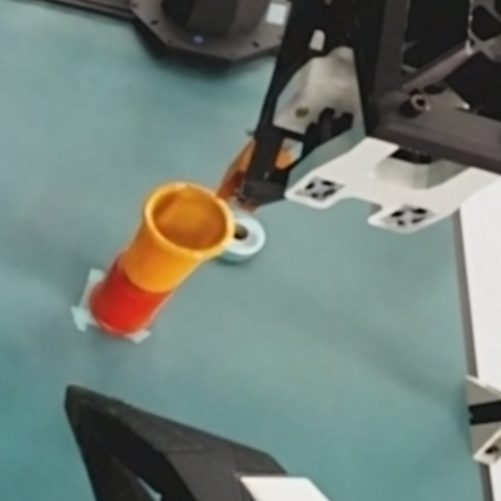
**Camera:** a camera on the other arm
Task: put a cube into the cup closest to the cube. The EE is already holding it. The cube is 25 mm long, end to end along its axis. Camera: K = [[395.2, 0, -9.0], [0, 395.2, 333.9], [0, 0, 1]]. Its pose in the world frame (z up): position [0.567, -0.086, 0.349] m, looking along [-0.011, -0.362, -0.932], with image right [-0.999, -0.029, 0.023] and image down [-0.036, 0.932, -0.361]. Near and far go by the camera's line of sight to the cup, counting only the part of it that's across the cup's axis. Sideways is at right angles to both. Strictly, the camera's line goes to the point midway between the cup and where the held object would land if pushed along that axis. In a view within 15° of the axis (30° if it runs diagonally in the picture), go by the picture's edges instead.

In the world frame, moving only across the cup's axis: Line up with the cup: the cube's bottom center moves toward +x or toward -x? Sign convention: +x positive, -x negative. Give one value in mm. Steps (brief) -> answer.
Move to the right ≈ -14.0 mm, along [-0.77, 0.63, 0.00]
Move away from the viewer ≈ -17.0 mm, along [-0.63, -0.77, 0.00]
x: -14.0 × -0.77 + -17.0 × -0.63 = 21.5 mm
Final answer: 21.5
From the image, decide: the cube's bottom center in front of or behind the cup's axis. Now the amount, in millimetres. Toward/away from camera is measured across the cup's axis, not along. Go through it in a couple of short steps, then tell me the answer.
Bottom at [239, 190], cup at [188, 217]
Gap along the axis ≈ 21.4 mm
Pushed straight in, it lands at [220, 213]
Its miss has a component of 20.3 px away from the viewer
Scale that way ≈ 1.19 px/mm
Offset = 20.3 / 1.19 = 17.1 mm
Final answer: 17.1 mm behind
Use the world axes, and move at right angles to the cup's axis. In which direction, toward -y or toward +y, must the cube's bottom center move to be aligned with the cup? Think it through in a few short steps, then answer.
Move to the right ≈ -14.0 mm, along [-0.77, 0.63, 0.00]
Move away from the viewer ≈ -17.0 mm, along [-0.63, -0.77, 0.00]
y: -14.0 × 0.63 + -17.0 × -0.77 = 4.3 mm
Final answer: +y
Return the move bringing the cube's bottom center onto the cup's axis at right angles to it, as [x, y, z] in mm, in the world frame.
[21.6, 4.3, 0.0]
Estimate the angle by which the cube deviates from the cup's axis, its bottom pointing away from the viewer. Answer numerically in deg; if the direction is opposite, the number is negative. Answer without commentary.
4
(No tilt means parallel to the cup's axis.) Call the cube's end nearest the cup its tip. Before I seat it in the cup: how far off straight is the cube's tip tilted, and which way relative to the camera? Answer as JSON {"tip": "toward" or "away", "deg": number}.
{"tip": "away", "deg": 4}
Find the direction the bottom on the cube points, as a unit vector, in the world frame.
[-0.03, -0.08, -1.00]
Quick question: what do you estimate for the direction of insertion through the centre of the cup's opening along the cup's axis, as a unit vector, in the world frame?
[0.00, 0.00, -1.00]
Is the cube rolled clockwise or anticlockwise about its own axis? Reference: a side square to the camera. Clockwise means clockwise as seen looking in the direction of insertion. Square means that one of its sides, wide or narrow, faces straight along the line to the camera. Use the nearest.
anticlockwise
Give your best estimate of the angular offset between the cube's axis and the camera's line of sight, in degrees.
46
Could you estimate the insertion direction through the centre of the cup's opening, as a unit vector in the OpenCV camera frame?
[-0.02, 0.36, 0.93]
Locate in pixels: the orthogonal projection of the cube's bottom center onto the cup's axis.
[206, 195]
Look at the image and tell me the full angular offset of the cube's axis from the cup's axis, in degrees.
5
